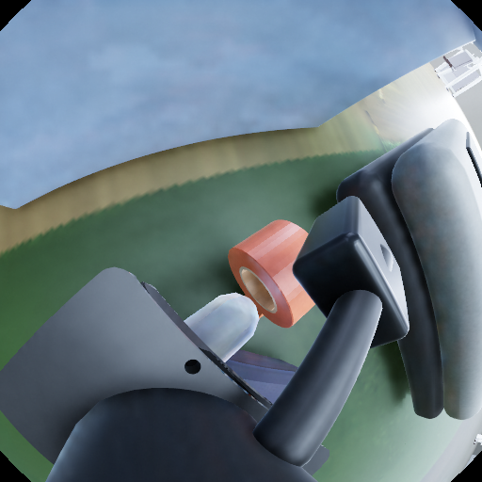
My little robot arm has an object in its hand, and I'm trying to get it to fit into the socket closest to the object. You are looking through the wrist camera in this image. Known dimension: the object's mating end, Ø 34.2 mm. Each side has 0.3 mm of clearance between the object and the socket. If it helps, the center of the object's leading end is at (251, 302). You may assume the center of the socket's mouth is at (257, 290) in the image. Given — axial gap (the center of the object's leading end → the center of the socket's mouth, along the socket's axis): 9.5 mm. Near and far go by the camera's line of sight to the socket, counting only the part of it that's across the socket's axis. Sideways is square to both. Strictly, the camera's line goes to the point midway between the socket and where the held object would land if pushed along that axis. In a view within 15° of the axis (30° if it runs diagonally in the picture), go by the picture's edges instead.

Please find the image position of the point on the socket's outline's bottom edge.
(272, 310)

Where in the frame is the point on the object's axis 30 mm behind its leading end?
(216, 331)

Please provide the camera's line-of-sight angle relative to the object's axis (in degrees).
76.6 deg

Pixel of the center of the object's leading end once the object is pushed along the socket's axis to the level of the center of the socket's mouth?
(261, 294)

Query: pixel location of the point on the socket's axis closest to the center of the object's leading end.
(246, 298)

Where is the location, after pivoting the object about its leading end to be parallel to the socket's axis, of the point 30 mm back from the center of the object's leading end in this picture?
(214, 329)

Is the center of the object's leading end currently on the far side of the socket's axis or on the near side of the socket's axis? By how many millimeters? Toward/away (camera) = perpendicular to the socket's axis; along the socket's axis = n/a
Hard to tell from this view: probably between 6 mm to the near side and 4 mm to the far side. I'd look again from closer, or from another side.

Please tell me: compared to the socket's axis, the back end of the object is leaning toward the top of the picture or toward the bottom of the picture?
down

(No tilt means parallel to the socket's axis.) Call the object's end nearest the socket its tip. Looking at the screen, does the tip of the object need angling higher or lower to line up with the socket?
Lower
